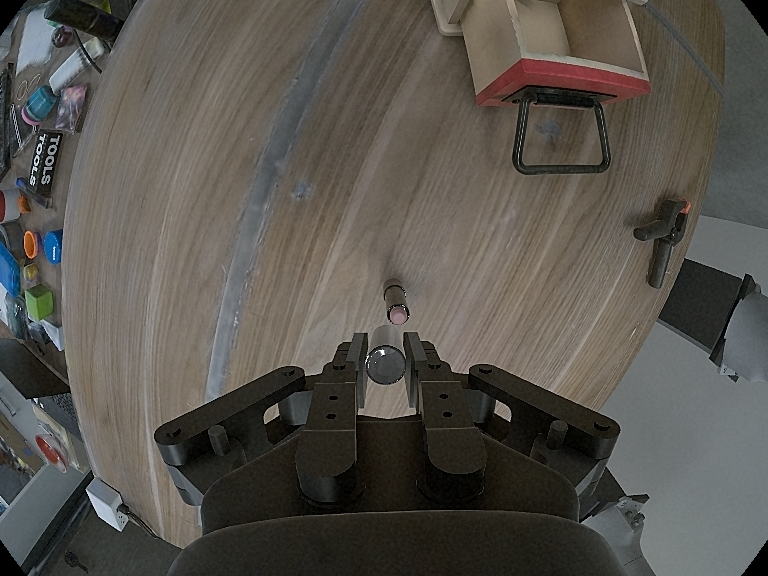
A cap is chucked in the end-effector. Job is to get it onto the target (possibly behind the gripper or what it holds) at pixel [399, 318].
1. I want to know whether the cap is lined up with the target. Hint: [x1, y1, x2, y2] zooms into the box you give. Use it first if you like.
[340, 290, 440, 390]
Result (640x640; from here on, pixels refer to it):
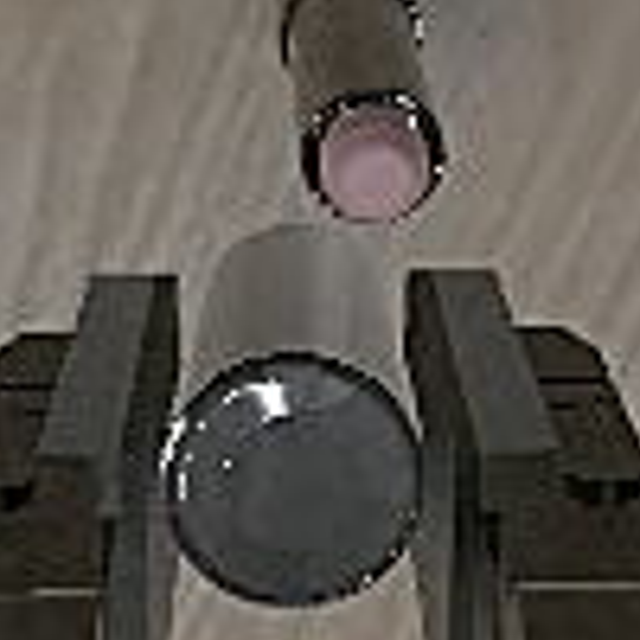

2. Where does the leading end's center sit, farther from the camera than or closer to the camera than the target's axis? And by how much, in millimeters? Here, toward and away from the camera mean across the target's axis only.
farther, 2.2 mm

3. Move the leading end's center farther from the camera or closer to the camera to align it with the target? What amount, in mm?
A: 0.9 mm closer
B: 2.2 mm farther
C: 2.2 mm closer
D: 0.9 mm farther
C

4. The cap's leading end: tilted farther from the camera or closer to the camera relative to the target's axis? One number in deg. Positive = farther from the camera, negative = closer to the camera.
15

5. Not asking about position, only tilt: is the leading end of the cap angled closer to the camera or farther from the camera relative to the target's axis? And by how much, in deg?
farther, 15 degrees

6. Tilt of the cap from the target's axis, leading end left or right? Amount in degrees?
0 degrees
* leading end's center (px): [295, 320]
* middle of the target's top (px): [377, 182]
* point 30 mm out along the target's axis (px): [401, 308]
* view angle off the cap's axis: 12 degrees
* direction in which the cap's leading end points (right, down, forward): [0.01, -0.04, 1.00]
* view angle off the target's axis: 23 degrees
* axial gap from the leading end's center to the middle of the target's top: 25.2 mm
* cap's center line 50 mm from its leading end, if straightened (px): [319, 626]
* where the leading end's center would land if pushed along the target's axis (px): [287, 213]
